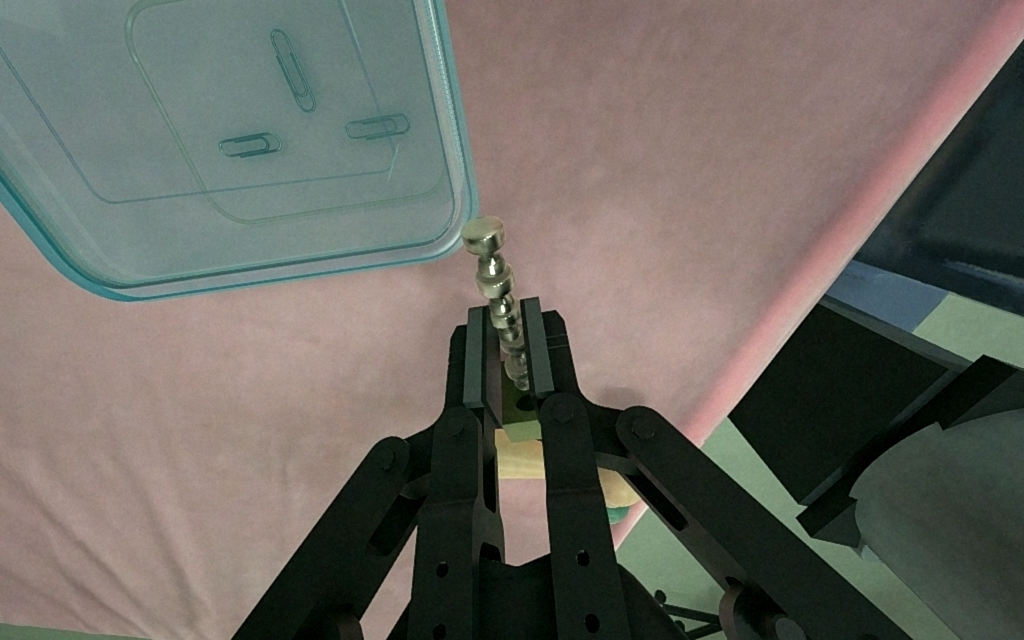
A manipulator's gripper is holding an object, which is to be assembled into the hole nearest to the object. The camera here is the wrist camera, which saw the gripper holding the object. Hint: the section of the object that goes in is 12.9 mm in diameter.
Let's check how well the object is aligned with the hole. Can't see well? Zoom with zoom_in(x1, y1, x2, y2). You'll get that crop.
zoom_in(440, 300, 570, 430)
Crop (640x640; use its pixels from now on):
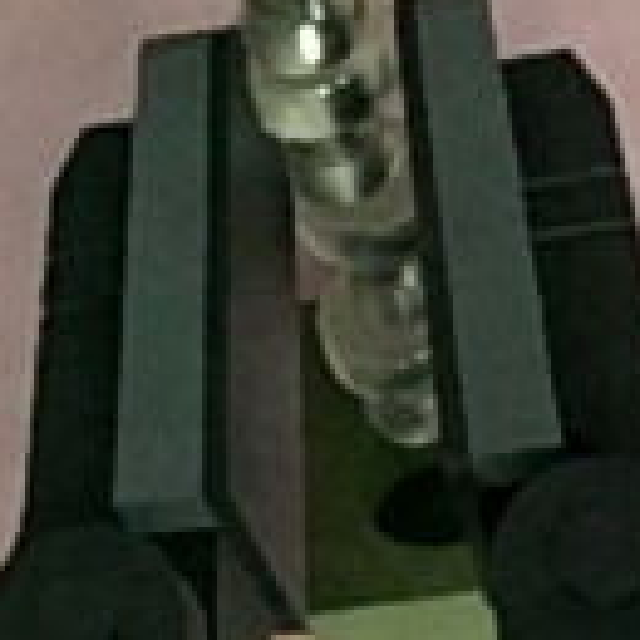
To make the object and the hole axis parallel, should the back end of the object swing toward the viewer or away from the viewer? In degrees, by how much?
toward, 14°
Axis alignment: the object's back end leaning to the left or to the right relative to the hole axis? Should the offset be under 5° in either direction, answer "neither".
neither
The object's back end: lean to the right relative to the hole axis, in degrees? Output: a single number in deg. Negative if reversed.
-2
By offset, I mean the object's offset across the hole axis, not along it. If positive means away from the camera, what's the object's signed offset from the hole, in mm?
+4 mm
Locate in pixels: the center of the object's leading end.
(420, 409)
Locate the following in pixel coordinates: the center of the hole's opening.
(430, 465)
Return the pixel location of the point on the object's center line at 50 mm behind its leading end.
(311, 26)
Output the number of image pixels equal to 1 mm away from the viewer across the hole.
10.2
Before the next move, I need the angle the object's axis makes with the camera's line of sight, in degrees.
34°
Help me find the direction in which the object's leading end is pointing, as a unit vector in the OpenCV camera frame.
[0.19, 0.68, 0.70]
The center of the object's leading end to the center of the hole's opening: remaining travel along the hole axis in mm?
5 mm
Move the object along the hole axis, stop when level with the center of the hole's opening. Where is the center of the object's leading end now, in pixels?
(424, 428)
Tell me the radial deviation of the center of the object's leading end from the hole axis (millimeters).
4 mm
